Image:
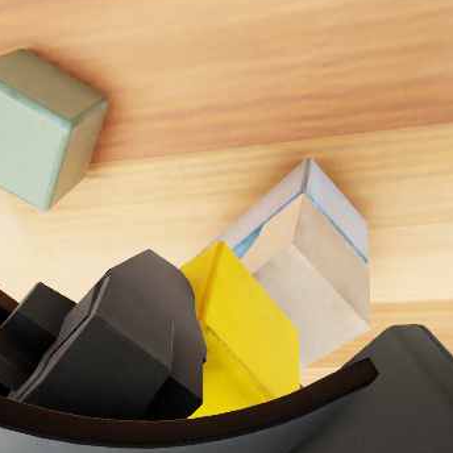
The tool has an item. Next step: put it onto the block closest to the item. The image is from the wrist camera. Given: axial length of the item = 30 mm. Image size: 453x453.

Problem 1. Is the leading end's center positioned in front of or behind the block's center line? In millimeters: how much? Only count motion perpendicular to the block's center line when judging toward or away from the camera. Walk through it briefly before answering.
Leading end at (213, 317), block at (241, 349)
Gap along the axis ≈ 12.1 mm
Pushed straight on, it lands at (224, 288)
Its miss has a component of 52.2 px toward the viewer
Scale that way ≈ 3.14 px/mm
Offset = 52.2 / 3.14 = 16.6 mm
Final answer: In front, 16.6 mm
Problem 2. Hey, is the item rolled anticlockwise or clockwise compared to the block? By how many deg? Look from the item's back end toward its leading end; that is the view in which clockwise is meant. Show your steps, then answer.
Across its leading end, its midline runs from (170, 272) to (250, 358)
Matched to the block, that would run from (165, 276) to (256, 355)
So it's rolled about 7° clockwise
Final answer: Clockwise, 7°
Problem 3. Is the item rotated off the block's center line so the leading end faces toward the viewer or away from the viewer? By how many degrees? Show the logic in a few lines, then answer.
Leading end at (213, 317)
10 mm back along its center line: (206, 345)
If it were straight, that would be at (202, 345)
The difference has a component of 1.9 px toward the viewer
At about 3.62 px/mm, that's 1.9 / 3.62 = 0.5 mm
Its back end leans asin(0.5 / 10) = 3° that way, so its leading end points away from the viewer
Final answer: Away, 3°
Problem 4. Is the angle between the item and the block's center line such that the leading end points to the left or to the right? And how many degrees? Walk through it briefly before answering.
Leading end at (213, 317)
10 mm back along its center line: (206, 345)
If it were straight, that would be at (202, 345)
The difference has a component of 3.9 px to the right
At about 4.83 px/mm, that's 3.9 / 4.83 = 0.8 mm
Its back end leans asin(0.8 / 10) = 5° that way, so its leading end points to the left
Final answer: Left, 5°
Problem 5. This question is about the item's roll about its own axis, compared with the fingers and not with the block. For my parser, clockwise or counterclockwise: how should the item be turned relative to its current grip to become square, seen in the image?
counterclockwise
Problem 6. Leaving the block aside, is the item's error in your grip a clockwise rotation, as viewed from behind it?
Yes
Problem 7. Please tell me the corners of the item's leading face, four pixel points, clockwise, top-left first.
(124, 303), (222, 236), (300, 331), (205, 383)
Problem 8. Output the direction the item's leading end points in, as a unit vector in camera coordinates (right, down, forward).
[0.07, -0.60, 0.80]
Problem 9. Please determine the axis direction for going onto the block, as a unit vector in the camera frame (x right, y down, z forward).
[0.17, -0.61, 0.77]
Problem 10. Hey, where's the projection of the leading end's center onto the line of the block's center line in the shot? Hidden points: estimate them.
(233, 380)
